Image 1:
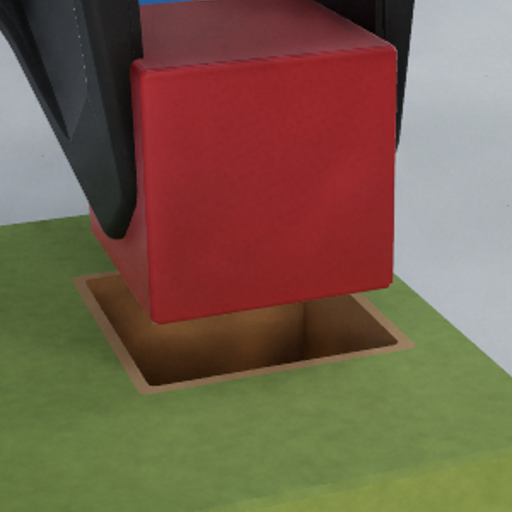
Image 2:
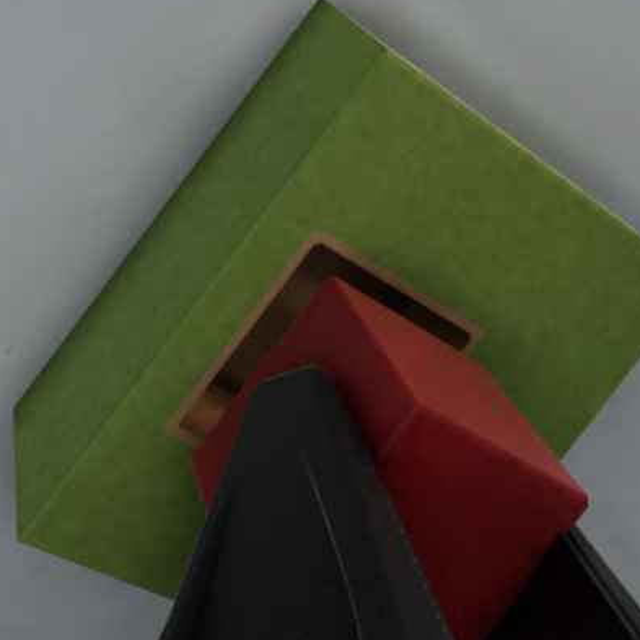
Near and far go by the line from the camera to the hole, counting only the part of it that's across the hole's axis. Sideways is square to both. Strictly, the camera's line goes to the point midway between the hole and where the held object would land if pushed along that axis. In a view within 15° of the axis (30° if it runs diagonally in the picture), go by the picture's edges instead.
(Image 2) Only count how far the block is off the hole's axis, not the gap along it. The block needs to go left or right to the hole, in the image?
Right
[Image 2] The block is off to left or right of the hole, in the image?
Left
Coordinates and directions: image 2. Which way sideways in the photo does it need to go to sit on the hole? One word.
right
